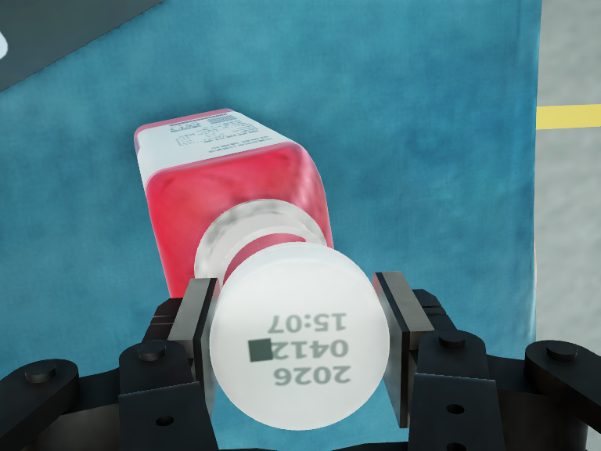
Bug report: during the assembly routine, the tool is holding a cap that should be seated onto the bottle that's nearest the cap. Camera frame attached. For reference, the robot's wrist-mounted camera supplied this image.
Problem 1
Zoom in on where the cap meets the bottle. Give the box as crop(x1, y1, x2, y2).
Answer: crop(150, 121, 480, 451)
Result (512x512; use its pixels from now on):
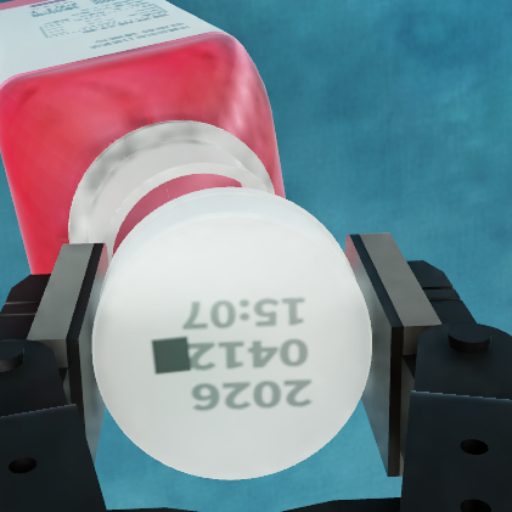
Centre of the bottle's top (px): (197, 256)
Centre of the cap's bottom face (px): (229, 312)
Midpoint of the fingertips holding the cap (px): (229, 306)
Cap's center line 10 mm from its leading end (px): (231, 335)
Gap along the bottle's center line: 19 mm
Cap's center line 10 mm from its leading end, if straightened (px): (248, 340)
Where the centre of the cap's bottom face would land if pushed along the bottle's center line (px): (199, 268)
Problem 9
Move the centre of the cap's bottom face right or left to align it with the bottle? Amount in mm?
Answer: 0 mm
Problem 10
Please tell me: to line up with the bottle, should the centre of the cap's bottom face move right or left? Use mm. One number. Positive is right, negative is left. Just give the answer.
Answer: 0
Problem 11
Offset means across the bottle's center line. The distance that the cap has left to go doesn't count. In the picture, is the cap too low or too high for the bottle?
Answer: It's too low in the picture.
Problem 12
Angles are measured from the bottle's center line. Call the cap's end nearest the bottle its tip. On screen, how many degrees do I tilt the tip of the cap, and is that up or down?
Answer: 6°, up
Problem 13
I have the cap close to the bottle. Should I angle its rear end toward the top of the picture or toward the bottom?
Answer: Bottom
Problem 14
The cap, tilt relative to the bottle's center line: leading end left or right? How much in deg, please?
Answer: 14° right
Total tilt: 15°
